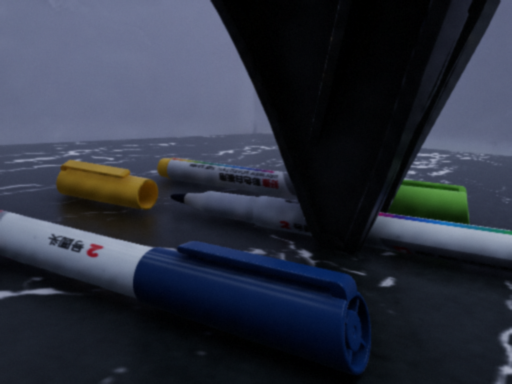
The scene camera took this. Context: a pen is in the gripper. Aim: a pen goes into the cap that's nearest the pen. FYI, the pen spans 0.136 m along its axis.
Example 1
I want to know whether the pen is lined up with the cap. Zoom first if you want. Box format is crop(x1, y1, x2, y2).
crop(130, 100, 270, 240)
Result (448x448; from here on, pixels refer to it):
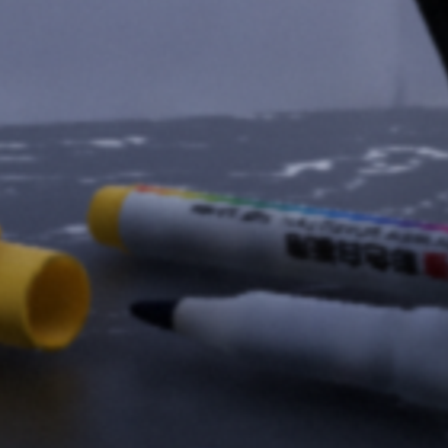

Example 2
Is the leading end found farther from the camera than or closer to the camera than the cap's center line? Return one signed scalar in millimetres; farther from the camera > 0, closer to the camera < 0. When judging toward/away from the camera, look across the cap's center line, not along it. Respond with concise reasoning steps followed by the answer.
Leading end at (130, 308), cap at (57, 303)
Gap along the axis ≈ 1.9 mm
Pushed straight in, it lands at (117, 306)
Its miss has a component of 59.3 px farther from the camera
Scale that way ≈ 5.9 px/mm
Offset = 59.3 / 5.9 = 10.1 mm
Answer: 10.1

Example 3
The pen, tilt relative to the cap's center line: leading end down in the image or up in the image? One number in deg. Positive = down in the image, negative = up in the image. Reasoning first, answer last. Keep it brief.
Leading end at (130, 308)
30 mm back along its center line: (357, 345)
If it were straight, that would be at (357, 350)
The difference has a component of 5.7 px up in the image
At about 9.66 px/mm, that's 5.7 / 9.66 = 0.6 mm
Its back end leans asin(0.6 / 30) = 1° that way, so its leading end points down in the image
Answer: 1
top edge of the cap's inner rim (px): (66, 260)
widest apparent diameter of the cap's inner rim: 86 px
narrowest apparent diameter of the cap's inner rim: 58 px
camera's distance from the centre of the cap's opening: 17.4 cm
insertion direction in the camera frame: [-0.86, -0.14, 0.48]
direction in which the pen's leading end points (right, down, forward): [-0.87, -0.12, 0.48]
